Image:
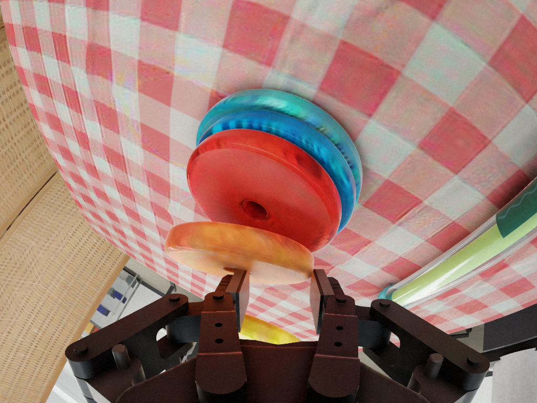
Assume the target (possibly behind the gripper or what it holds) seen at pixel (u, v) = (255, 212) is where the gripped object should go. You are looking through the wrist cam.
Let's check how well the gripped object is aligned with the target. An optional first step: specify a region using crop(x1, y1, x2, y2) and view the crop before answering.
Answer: crop(80, 113, 370, 403)
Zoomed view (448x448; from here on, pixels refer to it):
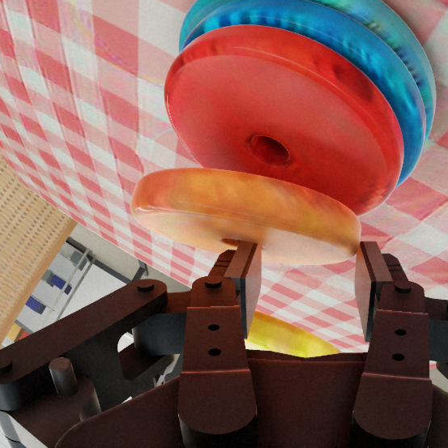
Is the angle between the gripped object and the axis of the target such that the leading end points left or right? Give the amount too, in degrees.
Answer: Left, 16 degrees
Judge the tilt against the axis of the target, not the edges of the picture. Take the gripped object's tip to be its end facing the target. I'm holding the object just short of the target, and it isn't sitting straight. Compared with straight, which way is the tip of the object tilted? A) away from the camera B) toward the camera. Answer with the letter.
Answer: B
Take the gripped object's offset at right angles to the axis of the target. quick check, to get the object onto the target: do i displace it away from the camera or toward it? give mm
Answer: toward the camera, 13.8 mm
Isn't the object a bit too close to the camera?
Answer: No
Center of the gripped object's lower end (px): (248,207)
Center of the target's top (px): (271,153)
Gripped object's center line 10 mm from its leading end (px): (243,232)
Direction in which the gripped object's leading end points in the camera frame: [0.14, -0.89, 0.42]
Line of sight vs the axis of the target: 57 degrees
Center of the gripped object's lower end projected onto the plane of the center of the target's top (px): (266,171)
